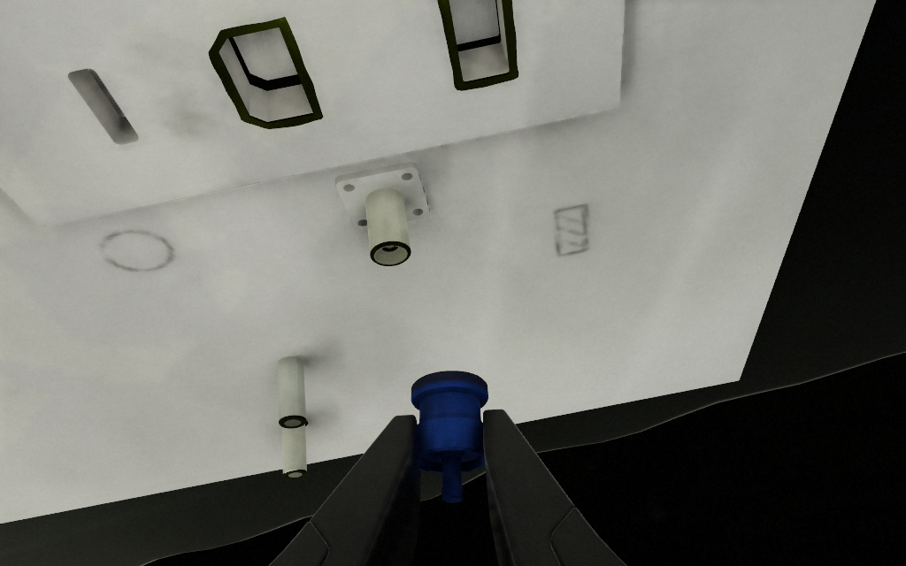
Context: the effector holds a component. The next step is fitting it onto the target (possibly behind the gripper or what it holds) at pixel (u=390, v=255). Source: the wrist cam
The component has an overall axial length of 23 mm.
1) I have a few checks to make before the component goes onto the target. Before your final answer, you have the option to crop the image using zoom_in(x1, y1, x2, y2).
zoom_in(240, 120, 610, 490)
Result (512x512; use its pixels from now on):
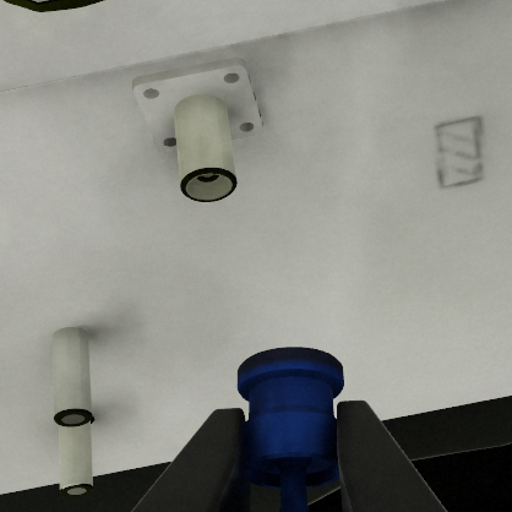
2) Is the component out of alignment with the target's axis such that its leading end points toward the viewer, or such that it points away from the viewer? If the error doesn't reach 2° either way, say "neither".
neither
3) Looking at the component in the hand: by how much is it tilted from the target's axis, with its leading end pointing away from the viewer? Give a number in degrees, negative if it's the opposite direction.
-1.2
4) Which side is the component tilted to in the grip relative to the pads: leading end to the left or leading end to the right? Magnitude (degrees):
Right, 0.2°
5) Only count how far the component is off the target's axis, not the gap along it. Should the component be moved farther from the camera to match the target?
No
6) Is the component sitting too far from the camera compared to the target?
Yes
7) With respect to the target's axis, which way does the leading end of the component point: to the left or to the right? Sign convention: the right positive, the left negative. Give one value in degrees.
6.9
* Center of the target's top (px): (209, 187)
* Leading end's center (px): (290, 367)
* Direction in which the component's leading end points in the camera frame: [-0.02, -0.84, 0.54]
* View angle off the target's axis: 53.8°
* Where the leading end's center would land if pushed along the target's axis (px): (263, 195)
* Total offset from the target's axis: 9 mm
